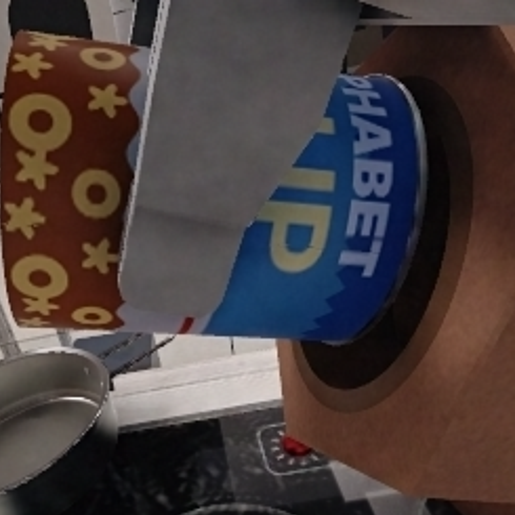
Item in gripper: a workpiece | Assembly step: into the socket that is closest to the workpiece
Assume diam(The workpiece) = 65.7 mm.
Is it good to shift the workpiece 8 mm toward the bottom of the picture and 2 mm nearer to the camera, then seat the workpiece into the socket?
Not yet. Tilt the workpiece's tail end 4° toward the top of the picture, pivoting on its leading end. Then make that move, and push it straight in.
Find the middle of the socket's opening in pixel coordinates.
(351, 252)
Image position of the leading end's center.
(345, 218)
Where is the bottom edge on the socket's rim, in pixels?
(321, 380)
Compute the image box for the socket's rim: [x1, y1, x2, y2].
[294, 103, 449, 389]
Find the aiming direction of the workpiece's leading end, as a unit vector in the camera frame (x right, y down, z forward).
[0.99, 0.04, 0.16]
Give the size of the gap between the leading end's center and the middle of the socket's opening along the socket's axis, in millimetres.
3
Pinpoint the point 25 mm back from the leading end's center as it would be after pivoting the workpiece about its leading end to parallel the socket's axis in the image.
(253, 203)
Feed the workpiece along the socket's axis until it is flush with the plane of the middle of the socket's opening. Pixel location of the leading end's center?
(355, 219)
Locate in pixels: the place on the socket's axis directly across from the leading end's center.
(342, 251)
